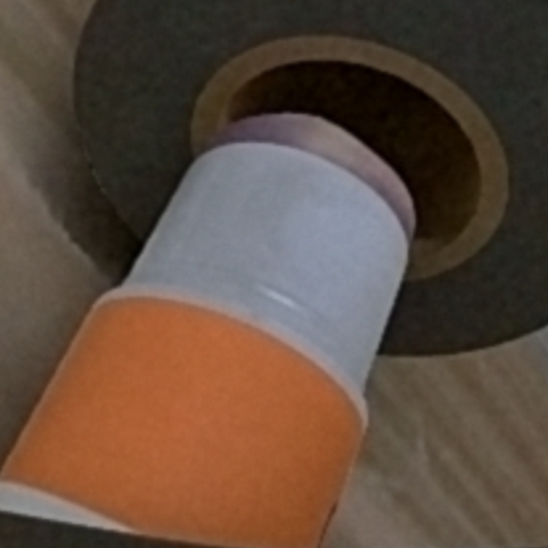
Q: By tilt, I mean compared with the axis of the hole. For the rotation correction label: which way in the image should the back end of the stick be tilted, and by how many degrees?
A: Right, 2.8°
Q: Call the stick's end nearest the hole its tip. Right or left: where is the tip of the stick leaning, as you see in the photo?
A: right
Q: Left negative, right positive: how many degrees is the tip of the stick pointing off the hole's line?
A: 2.8°
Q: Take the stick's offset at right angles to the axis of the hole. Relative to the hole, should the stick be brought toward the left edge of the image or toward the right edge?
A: It should be brought toward the right edge.
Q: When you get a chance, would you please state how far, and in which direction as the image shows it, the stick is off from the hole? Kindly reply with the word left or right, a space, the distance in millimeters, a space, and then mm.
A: left 2.8 mm
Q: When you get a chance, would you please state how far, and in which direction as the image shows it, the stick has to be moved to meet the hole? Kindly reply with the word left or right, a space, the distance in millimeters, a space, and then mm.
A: right 2.8 mm
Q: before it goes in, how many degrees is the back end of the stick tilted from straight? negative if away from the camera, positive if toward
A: -7.2°
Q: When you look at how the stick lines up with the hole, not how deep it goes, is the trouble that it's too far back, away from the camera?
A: Yes
